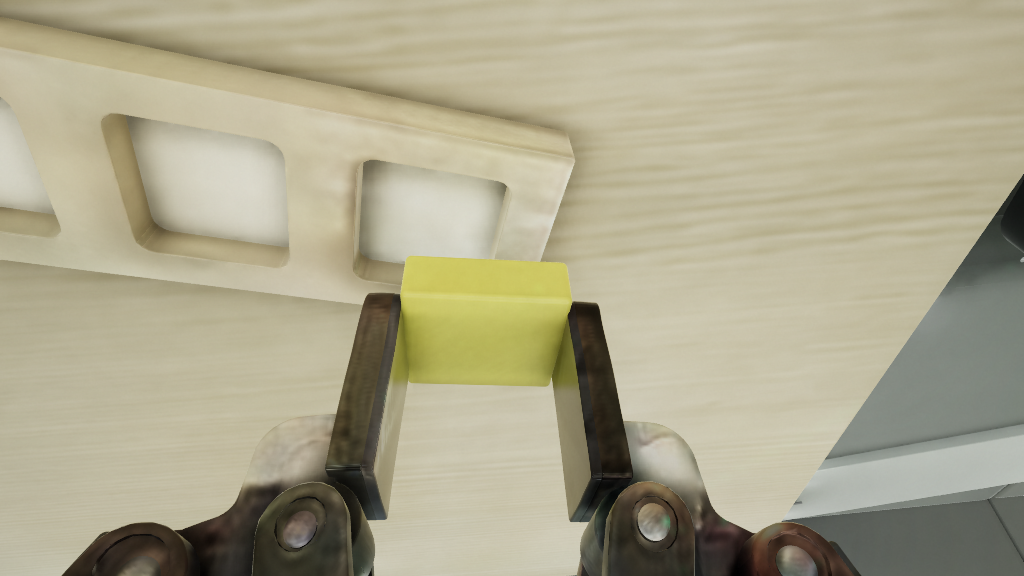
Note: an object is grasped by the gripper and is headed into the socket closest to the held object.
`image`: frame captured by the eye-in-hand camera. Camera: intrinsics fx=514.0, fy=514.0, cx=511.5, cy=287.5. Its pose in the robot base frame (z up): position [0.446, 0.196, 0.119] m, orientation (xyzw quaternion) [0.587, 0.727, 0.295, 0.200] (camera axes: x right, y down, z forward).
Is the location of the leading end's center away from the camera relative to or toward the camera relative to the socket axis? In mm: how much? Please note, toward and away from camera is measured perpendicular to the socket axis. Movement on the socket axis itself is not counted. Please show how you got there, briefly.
Leading end at (483, 306), socket at (428, 234)
Gap along the axis ≈ 23.7 mm
Pushed straight in, it lands at (482, 241)
Its miss has a component of 3.1 px away from the camera
Scale that way ≈ 3.26 px/mm
Offset = 3.1 / 3.26 = 1.0 mm
Answer: 1.0 mm away

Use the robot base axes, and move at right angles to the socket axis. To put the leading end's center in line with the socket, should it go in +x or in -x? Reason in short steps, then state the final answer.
Move right ≈ -13.4 mm, along [-0.12, 0.99, 0.00]
Move away from the camera ≈ -0.9 mm, along [0.99, 0.12, 0.00]
x: -13.4 × -0.12 + -0.9 × 0.99 = 0.7 mm
Answer: +x

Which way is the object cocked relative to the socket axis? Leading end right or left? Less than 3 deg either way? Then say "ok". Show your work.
Leading end at (483, 306)
10 mm back along its center line: (483, 343)
If it were straight, that would be at (484, 340)
The difference has a component of 0.6 px left
At about 4.93 px/mm, that's 0.6 / 4.93 = 0.1 mm
Its back end leans asin(0.1 / 10) = 1° that way, so its leading end points right
Answer: ok

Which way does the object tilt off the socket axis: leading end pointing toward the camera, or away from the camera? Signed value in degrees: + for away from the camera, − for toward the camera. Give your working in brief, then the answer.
If it were straight, the object would be seen about 44° from end-on
It's seen about 49° from end-on
Its back end leans 49 - 44 = 5° away from the camera, so its leading end points toward the camera
Answer: -5

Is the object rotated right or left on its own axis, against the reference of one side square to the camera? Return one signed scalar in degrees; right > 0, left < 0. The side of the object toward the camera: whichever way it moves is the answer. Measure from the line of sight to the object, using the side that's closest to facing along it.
3

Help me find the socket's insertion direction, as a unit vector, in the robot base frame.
[0.00, 0.00, -1.00]

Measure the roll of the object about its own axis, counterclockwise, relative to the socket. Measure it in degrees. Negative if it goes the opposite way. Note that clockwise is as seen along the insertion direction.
8

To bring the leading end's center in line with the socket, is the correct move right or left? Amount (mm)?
13.4 mm left

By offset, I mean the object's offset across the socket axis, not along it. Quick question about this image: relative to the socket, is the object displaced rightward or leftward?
It's displaced rightward.

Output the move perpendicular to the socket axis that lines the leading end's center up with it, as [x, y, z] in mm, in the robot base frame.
[0.7, -13.4, 0.0]

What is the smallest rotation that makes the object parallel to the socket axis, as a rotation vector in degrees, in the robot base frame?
[0, -5, 0]

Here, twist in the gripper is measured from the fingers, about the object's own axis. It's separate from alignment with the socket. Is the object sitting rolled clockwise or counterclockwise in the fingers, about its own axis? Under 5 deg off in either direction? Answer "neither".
neither

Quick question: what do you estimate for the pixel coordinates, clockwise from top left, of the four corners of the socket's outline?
(357, 155), (515, 184), (484, 297), (351, 279)

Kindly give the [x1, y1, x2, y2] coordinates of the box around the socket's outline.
[351, 155, 515, 297]

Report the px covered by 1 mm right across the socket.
4.1

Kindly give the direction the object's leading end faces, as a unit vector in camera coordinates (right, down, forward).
[-0.03, -0.73, 0.69]
